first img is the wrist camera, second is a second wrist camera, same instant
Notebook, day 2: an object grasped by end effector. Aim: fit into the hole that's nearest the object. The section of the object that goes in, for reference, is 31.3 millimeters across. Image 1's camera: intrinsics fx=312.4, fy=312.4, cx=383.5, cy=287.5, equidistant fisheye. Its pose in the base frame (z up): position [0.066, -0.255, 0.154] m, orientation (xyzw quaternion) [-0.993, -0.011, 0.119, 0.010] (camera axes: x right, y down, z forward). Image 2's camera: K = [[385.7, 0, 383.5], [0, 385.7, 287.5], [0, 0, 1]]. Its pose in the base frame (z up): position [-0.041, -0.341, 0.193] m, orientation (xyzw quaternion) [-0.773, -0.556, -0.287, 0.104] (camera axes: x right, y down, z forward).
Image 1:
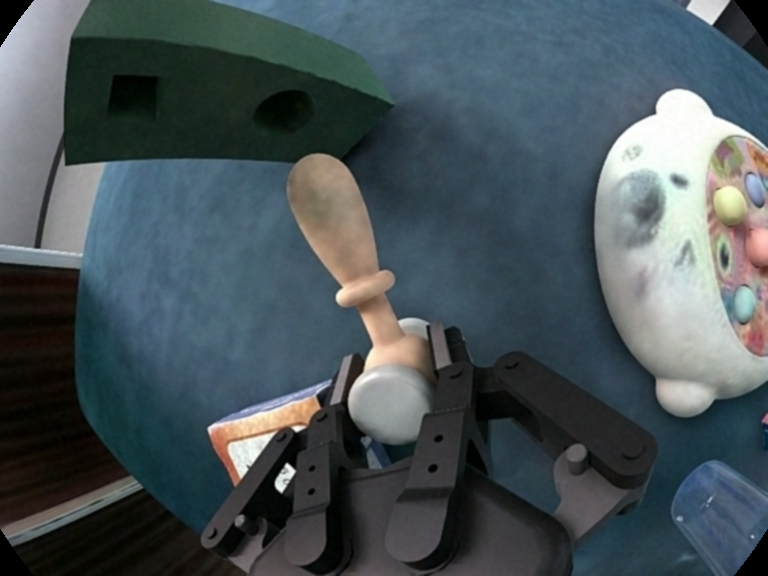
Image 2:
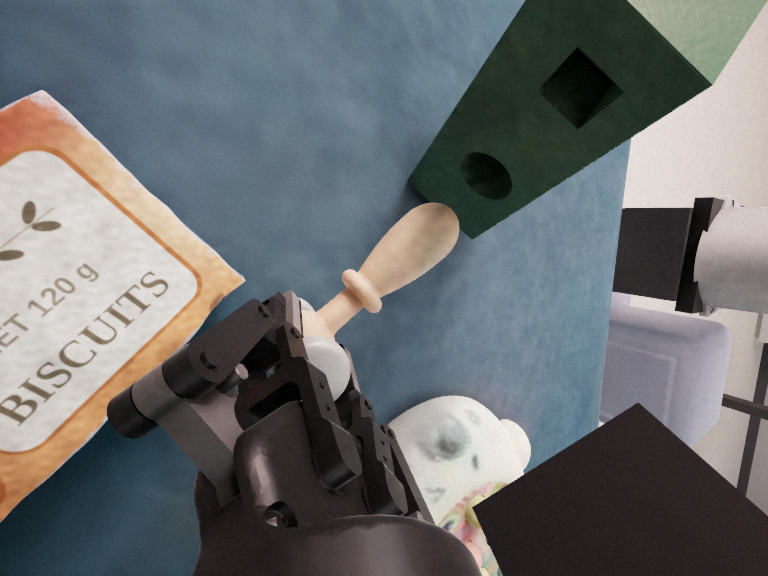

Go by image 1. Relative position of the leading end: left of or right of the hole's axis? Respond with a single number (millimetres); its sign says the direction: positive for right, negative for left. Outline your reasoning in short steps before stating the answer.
Leading end at (307, 158), hole at (284, 114)
Gap along the axis ≈ 28.1 mm
Pushed straight in, it lands at (290, 118)
Its miss has a component of 4.6 px right
Scale that way ≈ 2.01 px/mm
Offset = 4.6 / 2.01 = 2.3 mm
So: 2.3
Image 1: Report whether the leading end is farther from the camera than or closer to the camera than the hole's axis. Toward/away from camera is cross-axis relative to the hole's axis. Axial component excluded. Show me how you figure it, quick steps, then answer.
Image 1: leading end at (307, 158), hole at (284, 114)
Image 2: leading end at (452, 212), hole at (485, 177)
Let g be the gap along the axis, d the offset away from image 1's camera, and s the offset to the right in image 1
s ≈ 2.3 mm
In image 1 it looks 23.3 mm out along the axis: 0.73 g + 0.69 d - 0.01 s = 23.3
In image 2 it looks -1.6 mm across the axis (right is positive): -0.75 d + 0.66 s = -1.6
Solving: g = 28.0 mm, d = 4.2 mm
So: Farther
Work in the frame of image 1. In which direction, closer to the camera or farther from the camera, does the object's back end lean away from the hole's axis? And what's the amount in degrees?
Farther, 12°
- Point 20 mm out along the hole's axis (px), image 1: (295, 142)
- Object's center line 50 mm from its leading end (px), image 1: (350, 255)
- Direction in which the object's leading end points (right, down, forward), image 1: [-0.41, -0.91, -0.09]
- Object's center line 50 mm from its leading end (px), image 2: (384, 271)
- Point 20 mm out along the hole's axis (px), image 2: (465, 200)
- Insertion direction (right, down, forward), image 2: [0.62, -0.73, 0.28]
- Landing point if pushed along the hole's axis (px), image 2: (480, 179)
